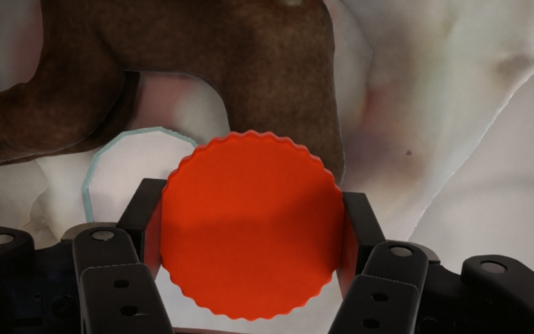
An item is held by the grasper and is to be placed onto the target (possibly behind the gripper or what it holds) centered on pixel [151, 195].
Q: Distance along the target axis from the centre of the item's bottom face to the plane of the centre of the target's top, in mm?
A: Hard to tell when looking along the axis: roughly 33 to 55 mm. A side view would settle it.
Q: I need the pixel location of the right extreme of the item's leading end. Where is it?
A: (345, 223)
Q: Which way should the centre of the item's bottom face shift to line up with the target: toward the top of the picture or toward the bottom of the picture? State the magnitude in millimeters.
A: 3.7 mm up
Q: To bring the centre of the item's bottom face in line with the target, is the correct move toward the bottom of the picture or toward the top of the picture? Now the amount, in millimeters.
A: 3.7 mm up
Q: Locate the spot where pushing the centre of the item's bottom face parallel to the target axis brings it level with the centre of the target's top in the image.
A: (243, 205)
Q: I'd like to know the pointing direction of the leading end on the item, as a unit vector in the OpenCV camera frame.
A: [-0.01, -0.19, 0.98]
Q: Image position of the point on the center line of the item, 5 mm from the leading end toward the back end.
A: (251, 228)
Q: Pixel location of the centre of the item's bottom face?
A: (251, 222)
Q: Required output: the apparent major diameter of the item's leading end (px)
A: 188
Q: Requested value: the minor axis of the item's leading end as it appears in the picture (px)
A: 180
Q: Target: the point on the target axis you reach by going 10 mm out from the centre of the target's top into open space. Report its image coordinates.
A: (149, 199)
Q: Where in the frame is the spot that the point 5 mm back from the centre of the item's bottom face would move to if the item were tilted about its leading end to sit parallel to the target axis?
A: (252, 225)
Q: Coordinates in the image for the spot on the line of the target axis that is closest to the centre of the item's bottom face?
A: (140, 211)
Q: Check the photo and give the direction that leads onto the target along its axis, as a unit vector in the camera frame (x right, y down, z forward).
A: [-0.10, -0.06, 0.99]
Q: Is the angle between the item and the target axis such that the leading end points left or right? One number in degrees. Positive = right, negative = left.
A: 4.8
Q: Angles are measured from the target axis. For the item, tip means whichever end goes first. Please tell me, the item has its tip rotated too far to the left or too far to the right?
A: Too far to the right.
